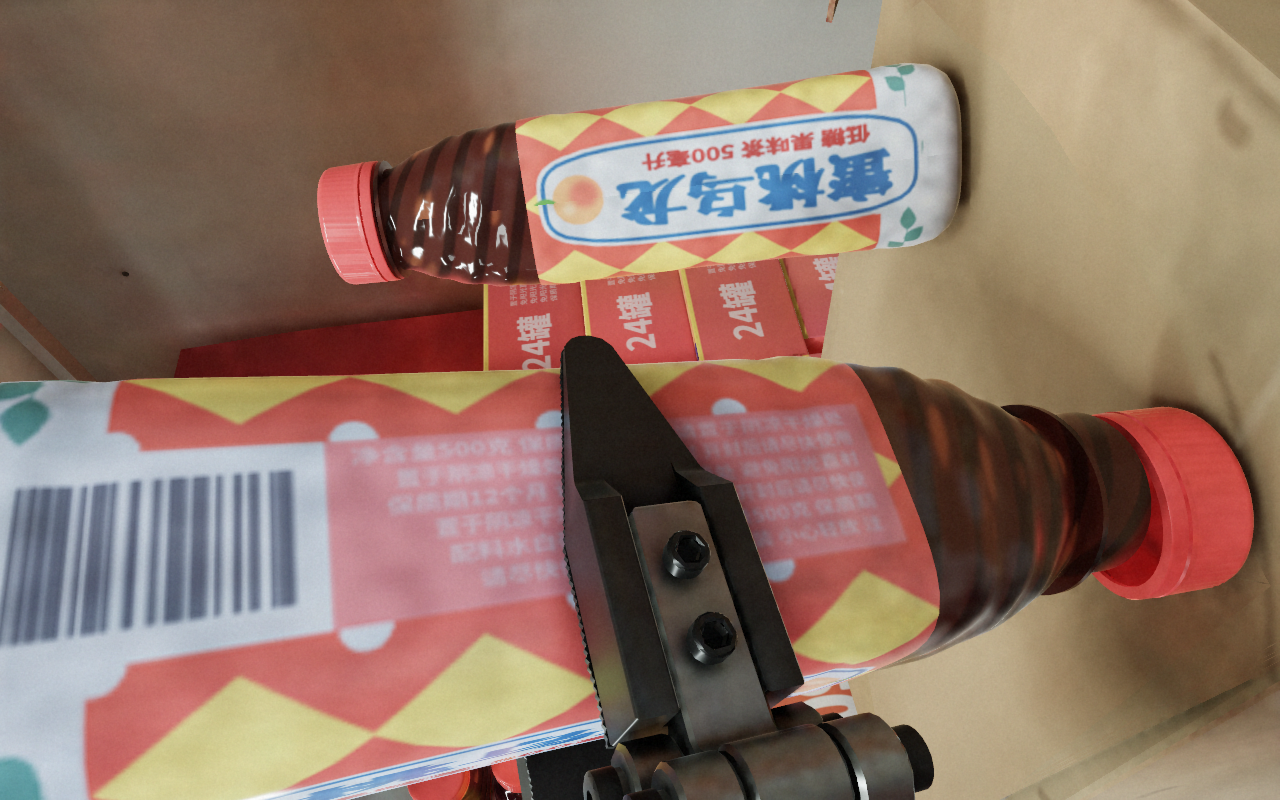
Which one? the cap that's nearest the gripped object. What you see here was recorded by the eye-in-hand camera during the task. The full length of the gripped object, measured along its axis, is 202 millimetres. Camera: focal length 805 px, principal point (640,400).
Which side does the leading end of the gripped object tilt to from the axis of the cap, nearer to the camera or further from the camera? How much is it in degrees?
Further, 18°
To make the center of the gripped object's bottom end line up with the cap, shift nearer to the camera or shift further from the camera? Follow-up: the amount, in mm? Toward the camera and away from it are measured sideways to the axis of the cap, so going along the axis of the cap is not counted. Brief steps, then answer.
Leading end at (1077,491), cap at (1108,505)
Gap along the axis ≈ 7.3 mm
Pushed straight in, it lands at (1111,486)
Its miss has a component of 6.8 px nearer to the camera
Scale that way ≈ 2.67 px/mm
Offset = 6.8 / 2.67 = 2.5 mm
Final answer: Further, 2.5 mm
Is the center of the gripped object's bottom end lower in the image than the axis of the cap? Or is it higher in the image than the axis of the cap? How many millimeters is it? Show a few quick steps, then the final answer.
Leading end at (1077,491), cap at (1108,505)
Gap along the axis ≈ 7.3 mm
Pushed straight in, it lands at (1111,486)
Its miss has a component of 19.0 px toward the top of the picture
Scale that way ≈ 4.78 px/mm
Offset = 19.0 / 4.78 = 4.0 mm
Final answer: Higher, 4.0 mm
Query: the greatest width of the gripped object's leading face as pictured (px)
163 px
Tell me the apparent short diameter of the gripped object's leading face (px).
128 px
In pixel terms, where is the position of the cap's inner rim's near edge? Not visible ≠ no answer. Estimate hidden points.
(1159,500)
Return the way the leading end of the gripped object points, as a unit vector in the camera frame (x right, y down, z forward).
[0.94, -0.07, 0.33]
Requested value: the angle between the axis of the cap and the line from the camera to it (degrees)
60°
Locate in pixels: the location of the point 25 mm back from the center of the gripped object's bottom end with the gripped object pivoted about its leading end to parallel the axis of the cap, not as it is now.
(962,506)
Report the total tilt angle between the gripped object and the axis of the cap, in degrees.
18°
